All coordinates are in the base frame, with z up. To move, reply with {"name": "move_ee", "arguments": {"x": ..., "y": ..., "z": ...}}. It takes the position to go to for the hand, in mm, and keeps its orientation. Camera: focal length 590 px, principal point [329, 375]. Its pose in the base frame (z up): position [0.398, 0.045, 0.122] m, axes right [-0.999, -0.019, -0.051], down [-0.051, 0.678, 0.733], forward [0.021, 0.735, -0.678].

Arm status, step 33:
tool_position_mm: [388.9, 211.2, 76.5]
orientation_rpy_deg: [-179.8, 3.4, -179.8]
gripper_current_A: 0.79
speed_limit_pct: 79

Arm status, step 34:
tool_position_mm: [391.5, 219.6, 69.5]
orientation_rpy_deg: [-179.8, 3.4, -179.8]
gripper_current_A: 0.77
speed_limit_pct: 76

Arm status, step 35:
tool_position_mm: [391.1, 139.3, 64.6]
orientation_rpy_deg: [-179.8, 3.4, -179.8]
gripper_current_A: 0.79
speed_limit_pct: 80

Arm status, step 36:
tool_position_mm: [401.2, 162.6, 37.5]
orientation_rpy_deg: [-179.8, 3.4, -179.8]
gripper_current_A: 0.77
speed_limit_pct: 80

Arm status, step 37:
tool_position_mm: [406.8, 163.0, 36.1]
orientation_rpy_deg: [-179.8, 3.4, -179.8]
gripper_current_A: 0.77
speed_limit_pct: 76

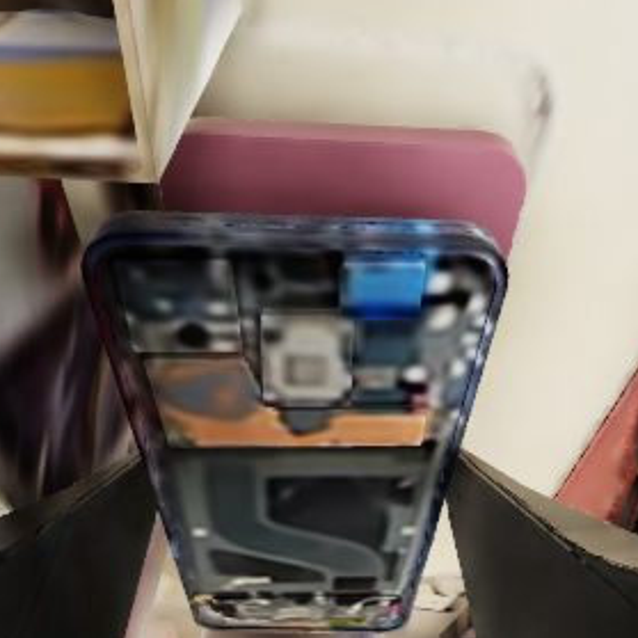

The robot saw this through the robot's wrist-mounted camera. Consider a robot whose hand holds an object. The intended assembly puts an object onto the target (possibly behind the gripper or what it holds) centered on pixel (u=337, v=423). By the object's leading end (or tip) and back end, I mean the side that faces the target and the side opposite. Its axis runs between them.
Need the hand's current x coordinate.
406.8 mm

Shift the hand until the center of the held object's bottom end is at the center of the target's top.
{"name": "move_ee", "arguments": {"x": 398.0, "y": 155.5, "z": 21.0}}

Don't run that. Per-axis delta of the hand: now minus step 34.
[15.3, -56.6, -33.4]
